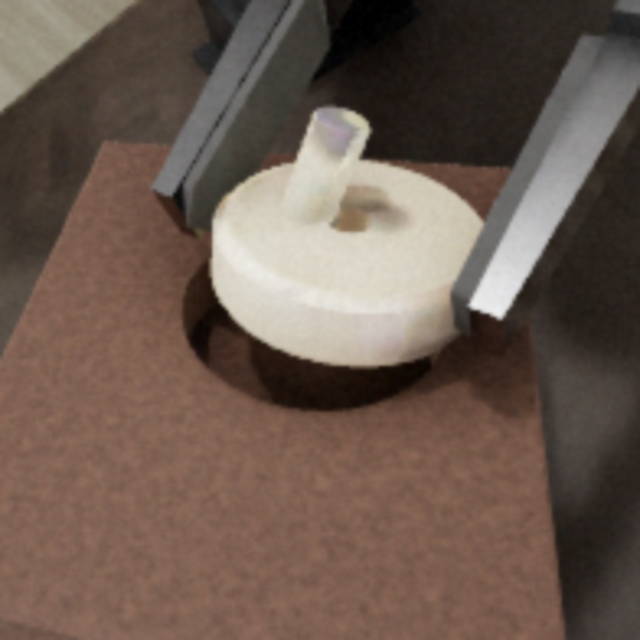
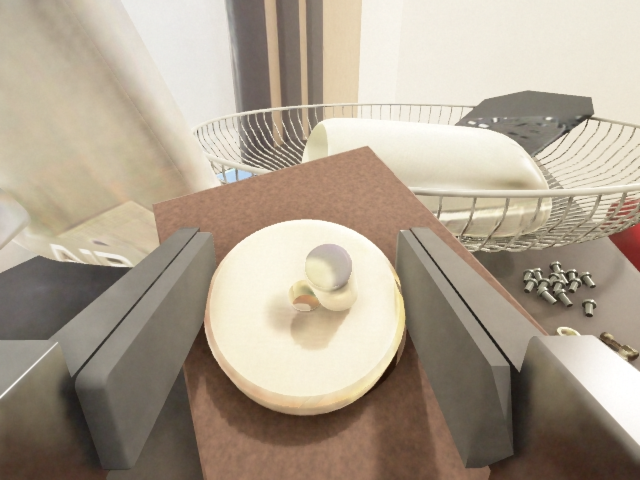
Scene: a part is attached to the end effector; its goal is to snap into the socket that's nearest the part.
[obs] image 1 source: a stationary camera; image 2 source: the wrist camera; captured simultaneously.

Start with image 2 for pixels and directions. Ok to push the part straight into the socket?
No. Tilt the part's rear end 7 deg further from the camera, pivoting on its leading end. Shift the part 3.5 mm to the right and 3.1 mm further from the camera. Then slide it straight in.
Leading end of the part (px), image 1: (339, 283)
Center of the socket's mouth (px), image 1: (308, 309)
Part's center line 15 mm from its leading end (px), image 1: (350, 204)
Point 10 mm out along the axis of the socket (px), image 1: (312, 265)
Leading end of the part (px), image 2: (306, 318)
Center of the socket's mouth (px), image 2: (320, 316)
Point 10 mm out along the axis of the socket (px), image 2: (320, 294)
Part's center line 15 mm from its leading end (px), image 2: (305, 288)
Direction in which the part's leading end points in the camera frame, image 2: [-0.02, 0.57, 0.82]
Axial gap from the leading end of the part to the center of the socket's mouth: 5.2 mm
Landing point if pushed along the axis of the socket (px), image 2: (307, 328)
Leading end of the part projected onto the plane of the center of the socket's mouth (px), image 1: (336, 305)
